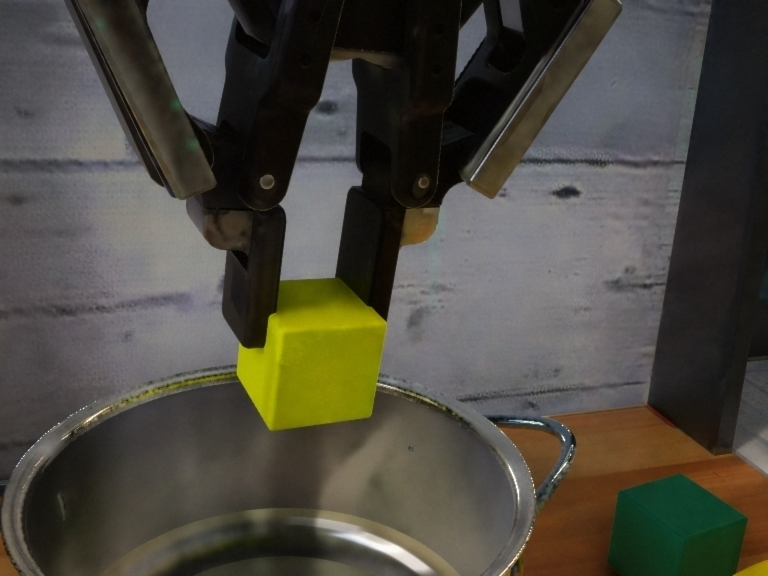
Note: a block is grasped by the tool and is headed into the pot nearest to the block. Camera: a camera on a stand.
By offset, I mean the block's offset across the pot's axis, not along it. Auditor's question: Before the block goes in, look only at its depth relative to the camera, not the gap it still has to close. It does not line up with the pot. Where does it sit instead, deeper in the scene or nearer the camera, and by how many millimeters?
Deeper in the scene, 20.5 mm

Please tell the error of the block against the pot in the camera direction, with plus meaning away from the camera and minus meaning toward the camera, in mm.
+20.5 mm

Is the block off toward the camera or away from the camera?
away from the camera

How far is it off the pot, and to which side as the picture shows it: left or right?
5.9 mm to the right

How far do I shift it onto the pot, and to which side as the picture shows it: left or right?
5.9 mm to the left

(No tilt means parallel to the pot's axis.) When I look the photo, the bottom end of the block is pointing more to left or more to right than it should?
left

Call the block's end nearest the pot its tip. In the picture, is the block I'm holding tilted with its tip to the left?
Yes

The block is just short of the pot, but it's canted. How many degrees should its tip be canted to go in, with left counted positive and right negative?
-6°

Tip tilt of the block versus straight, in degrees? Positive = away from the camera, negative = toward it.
+5°

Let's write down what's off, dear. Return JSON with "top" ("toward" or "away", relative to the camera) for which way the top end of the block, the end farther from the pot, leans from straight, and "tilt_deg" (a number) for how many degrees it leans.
{"top": "toward", "tilt_deg": 5}
